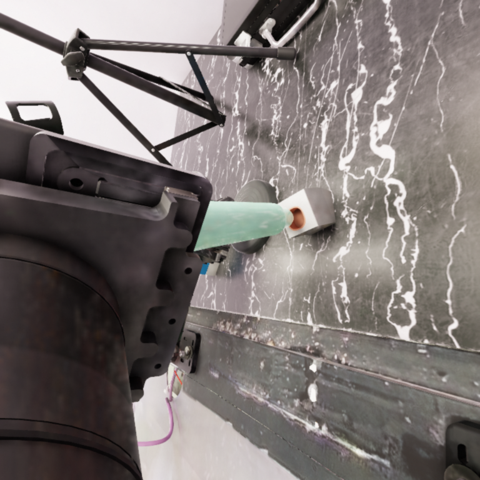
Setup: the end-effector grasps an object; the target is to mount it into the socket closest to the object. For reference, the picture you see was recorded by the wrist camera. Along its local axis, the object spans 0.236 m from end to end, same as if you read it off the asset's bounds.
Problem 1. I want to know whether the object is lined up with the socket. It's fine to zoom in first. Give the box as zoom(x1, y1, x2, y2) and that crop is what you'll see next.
zoom(230, 180, 330, 280)
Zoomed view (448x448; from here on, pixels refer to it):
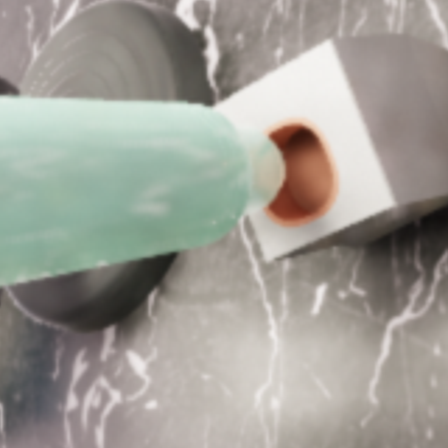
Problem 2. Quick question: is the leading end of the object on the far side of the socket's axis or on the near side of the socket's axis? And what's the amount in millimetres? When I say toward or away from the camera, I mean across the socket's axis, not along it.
far side, 8.6 mm
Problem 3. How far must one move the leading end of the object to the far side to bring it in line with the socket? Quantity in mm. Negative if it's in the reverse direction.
-8.6
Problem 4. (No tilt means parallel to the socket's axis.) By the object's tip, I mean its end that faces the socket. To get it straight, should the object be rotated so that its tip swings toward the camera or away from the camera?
Toward the camera
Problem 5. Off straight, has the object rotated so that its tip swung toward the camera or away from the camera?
Away from the camera
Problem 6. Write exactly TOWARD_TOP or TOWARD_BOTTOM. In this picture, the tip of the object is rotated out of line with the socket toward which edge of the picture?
TOWARD_BOTTOM
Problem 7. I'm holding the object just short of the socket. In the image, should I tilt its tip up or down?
Up
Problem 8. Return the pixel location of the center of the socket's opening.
(292, 172)
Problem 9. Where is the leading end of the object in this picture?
(255, 170)
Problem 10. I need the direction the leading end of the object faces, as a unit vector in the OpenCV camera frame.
[0.55, -0.10, 0.83]
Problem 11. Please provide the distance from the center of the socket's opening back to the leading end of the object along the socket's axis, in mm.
2.8 mm
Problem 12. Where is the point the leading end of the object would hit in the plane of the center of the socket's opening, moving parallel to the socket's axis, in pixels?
(262, 169)
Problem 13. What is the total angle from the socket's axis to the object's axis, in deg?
13°
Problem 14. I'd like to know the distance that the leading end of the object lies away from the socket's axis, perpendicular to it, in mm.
8.9 mm
